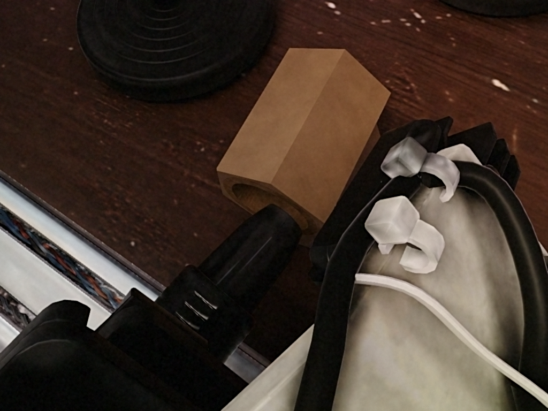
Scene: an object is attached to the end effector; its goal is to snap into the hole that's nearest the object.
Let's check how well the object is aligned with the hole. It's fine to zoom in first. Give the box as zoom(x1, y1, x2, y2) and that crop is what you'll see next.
zoom(80, 80, 380, 380)
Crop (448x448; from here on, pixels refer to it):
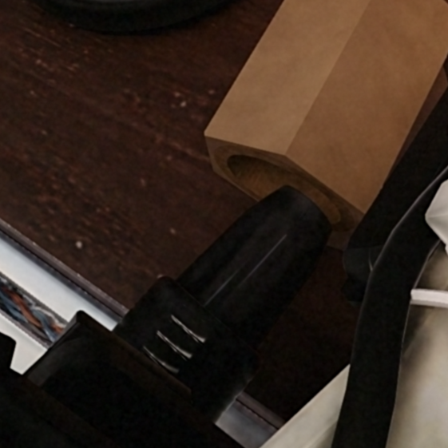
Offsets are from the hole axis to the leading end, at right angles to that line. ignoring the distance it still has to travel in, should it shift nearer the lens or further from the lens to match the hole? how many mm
further from the lens, 14 mm
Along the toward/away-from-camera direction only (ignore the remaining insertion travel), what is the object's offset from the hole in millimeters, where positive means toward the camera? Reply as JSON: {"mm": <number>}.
{"mm": 14}
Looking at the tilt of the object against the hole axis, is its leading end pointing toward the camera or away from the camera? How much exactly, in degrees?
toward, 5°
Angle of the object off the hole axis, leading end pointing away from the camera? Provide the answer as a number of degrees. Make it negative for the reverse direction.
-5
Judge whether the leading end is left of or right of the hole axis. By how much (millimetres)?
right, 8 mm
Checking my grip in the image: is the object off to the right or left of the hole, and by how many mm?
Right, 8 mm
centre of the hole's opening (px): (283, 190)
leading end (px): (309, 206)
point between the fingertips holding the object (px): (107, 419)
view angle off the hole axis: 73°
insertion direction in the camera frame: [0.46, -0.84, 0.30]
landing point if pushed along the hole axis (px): (318, 190)
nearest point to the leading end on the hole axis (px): (275, 205)
